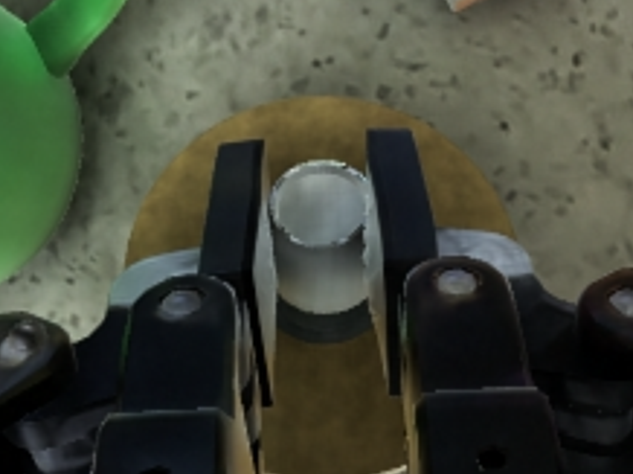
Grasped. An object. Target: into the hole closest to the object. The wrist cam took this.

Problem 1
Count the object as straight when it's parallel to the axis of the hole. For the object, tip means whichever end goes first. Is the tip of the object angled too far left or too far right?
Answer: Too far right

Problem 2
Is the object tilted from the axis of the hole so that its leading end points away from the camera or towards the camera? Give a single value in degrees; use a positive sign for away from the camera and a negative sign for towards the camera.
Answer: -9

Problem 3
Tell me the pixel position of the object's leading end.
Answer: (326, 264)

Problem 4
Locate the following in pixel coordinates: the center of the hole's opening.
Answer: (324, 275)

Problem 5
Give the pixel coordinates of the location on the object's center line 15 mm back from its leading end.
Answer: (321, 217)

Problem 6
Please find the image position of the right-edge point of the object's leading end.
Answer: (383, 267)

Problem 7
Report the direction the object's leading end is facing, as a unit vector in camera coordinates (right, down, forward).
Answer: [0.04, 0.44, 0.89]

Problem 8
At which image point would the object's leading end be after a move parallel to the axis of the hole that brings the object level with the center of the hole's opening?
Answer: (324, 279)

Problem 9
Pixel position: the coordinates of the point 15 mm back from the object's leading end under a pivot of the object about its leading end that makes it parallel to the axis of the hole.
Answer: (329, 232)

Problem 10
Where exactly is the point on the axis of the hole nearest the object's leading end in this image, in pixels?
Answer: (326, 259)
